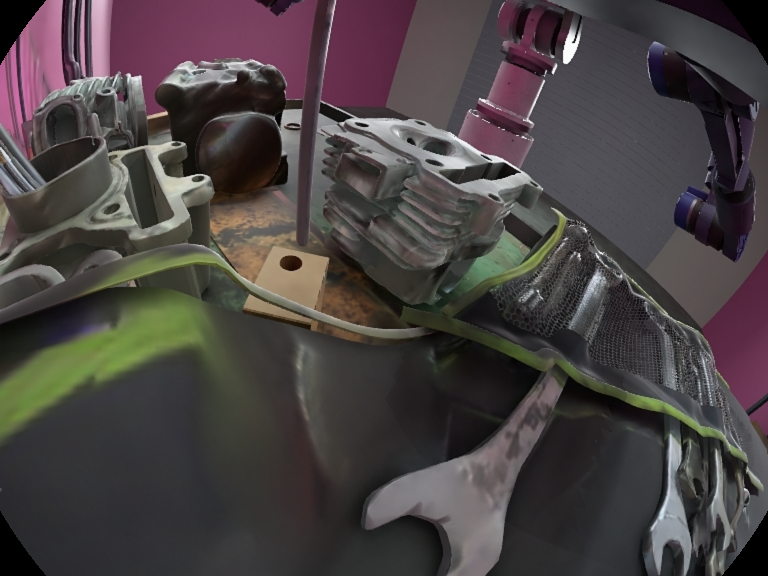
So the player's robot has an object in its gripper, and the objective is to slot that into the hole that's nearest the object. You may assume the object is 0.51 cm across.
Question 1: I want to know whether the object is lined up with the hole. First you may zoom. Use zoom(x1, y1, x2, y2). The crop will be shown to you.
zoom(190, 160, 380, 350)
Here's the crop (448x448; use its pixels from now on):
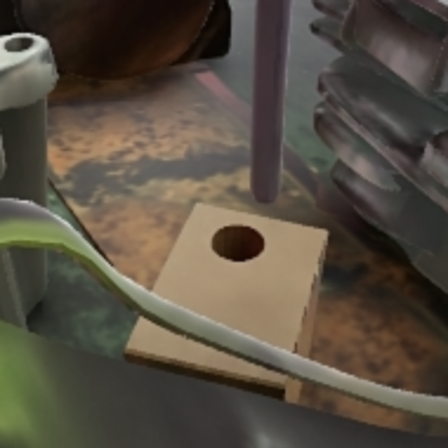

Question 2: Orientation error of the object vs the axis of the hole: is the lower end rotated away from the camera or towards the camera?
away

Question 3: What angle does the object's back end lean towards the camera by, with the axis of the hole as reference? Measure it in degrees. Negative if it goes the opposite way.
5

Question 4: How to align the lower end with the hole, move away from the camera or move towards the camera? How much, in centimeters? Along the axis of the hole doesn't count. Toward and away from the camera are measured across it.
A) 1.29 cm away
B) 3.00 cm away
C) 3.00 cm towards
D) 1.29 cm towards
A

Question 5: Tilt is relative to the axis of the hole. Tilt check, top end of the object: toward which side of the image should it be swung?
Right

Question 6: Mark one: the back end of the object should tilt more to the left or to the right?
right
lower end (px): (265, 194)
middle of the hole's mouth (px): (238, 242)
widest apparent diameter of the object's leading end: 30 px
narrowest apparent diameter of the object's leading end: 20 px
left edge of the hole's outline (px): (210, 241)
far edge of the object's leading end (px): (265, 184)
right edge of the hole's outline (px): (265, 244)
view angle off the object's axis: 47 deg
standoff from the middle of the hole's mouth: 2.27 cm
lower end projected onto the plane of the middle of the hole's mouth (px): (257, 289)
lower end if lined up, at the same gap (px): (244, 149)
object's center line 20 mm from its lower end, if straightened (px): (276, 92)
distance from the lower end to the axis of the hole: 1.36 cm
